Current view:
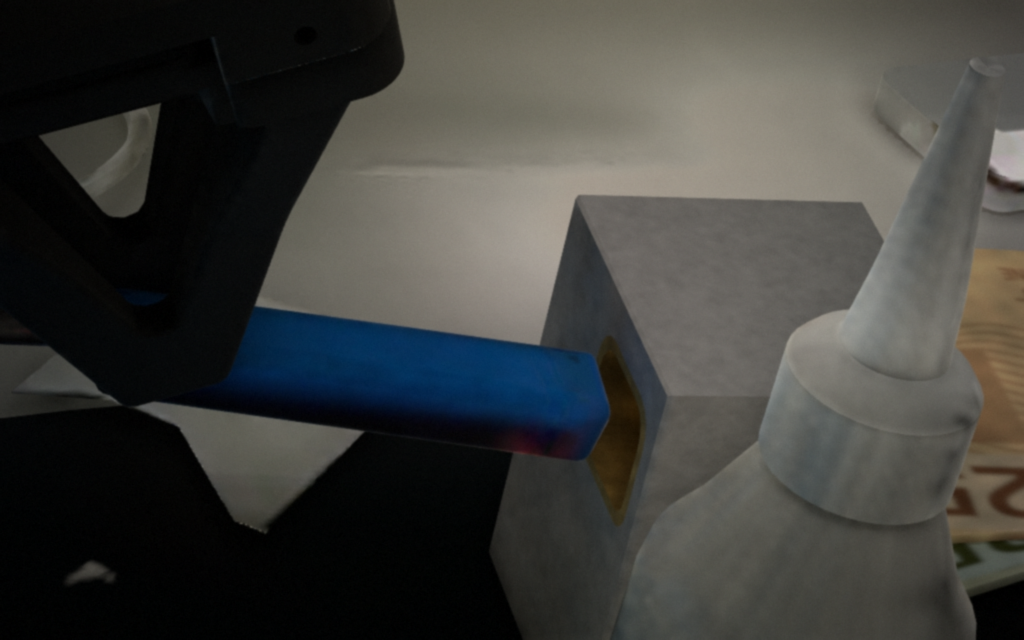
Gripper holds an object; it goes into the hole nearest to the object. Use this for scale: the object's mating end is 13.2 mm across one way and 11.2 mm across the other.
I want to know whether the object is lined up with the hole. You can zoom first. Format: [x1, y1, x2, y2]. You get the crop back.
[300, 70, 870, 640]
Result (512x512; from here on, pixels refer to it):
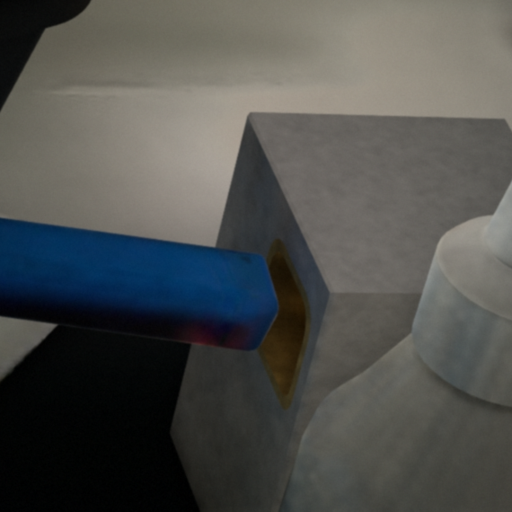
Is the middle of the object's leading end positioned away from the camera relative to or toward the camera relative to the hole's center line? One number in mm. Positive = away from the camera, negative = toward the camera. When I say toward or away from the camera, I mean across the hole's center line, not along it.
-4.5
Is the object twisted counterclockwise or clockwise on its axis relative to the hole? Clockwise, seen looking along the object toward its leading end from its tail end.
Clockwise
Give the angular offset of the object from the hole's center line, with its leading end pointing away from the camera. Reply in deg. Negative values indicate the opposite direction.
7
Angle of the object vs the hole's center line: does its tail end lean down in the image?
No
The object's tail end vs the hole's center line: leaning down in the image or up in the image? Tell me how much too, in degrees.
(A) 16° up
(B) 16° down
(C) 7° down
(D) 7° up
D
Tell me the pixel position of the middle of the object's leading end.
(265,303)
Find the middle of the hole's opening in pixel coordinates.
(281,321)
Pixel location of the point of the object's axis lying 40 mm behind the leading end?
(23,269)
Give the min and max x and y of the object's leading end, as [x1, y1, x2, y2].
[244, 256, 285, 351]
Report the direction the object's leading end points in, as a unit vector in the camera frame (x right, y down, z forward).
[0.90, 0.13, 0.42]
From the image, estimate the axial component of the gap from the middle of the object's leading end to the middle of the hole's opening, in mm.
4.3 mm
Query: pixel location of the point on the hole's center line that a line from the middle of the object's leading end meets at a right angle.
(255,321)
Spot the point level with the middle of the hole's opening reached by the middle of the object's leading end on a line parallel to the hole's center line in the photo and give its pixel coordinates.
(291,303)
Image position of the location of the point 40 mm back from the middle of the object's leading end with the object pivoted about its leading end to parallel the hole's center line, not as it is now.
(11,300)
